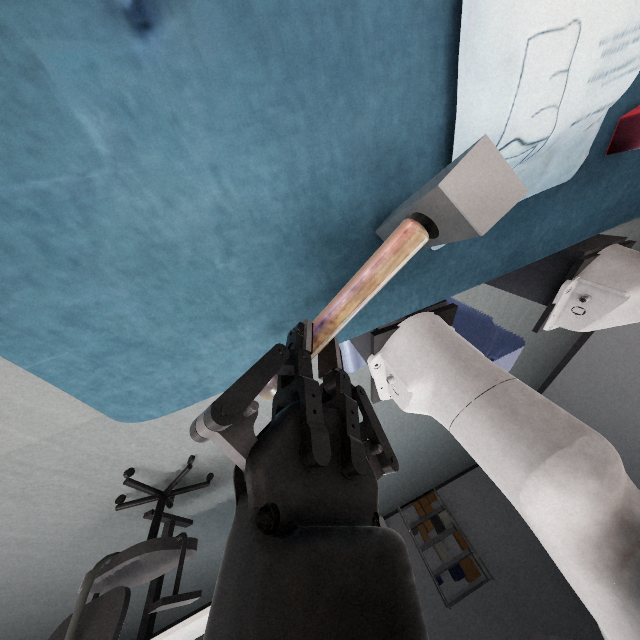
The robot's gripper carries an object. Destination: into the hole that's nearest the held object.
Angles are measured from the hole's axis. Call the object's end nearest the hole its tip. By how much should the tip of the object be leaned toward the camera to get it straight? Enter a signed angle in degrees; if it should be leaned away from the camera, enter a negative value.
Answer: -5°

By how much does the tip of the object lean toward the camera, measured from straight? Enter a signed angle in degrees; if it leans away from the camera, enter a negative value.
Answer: 5°

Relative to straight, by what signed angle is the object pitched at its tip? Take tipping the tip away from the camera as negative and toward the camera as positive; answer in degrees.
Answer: +5°

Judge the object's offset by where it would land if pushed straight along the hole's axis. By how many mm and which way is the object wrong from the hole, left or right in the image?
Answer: 2 mm left

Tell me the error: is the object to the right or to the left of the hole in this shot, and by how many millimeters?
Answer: To the left, 2 millimeters
